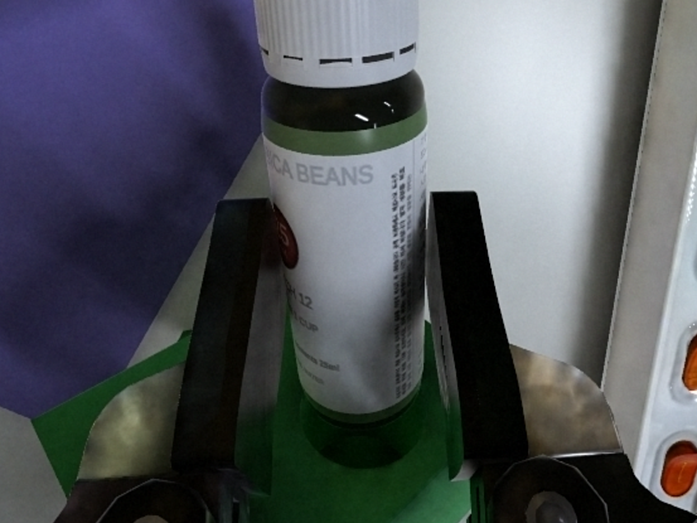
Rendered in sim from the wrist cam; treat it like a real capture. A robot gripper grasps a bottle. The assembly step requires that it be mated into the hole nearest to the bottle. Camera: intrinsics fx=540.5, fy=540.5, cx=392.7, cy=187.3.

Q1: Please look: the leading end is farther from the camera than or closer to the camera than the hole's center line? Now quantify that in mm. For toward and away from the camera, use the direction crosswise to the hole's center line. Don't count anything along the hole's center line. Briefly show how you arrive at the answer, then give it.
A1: Leading end at [362, 384], hole at [363, 407]
Gap along the axis ≈ 4.7 mm
Pushed straight in, it lands at [361, 399]
Its miss has a component of 7.3 px farther from the camera
Scale that way ≈ 4.31 px/mm
Offset = 7.3 / 4.31 = 1.7 mm
Final answer: 1.7 mm farther
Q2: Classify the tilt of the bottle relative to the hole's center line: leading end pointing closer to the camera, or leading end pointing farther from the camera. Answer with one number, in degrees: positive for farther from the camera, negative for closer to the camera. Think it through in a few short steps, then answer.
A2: If it were straight, the bottle would be seen about 38° from end-on
It's seen about 40° from end-on
Its tail end leans 40 - 38 = 2° farther from the camera, so its leading end points closer to the camera
Final answer: -2
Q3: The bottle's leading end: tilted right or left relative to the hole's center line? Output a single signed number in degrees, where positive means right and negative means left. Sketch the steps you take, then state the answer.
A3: Leading end at [362, 384]
50 mm back along its center line: [348, 161]
If it were straight, that would be at [375, 167]
The difference has a component of 28.5 px left
At about 6.61 px/mm, that's 28.5 / 6.61 = 4.3 mm
Its tail end leans asin(4.3 / 50) = 5° that way, so its leading end points right
Final answer: 5
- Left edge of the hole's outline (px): [300, 403]
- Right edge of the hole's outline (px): [427, 410]
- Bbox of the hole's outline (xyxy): [299, 356, 427, 468]
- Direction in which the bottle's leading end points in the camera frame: [0.02, 0.87, 0.50]
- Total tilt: 5°
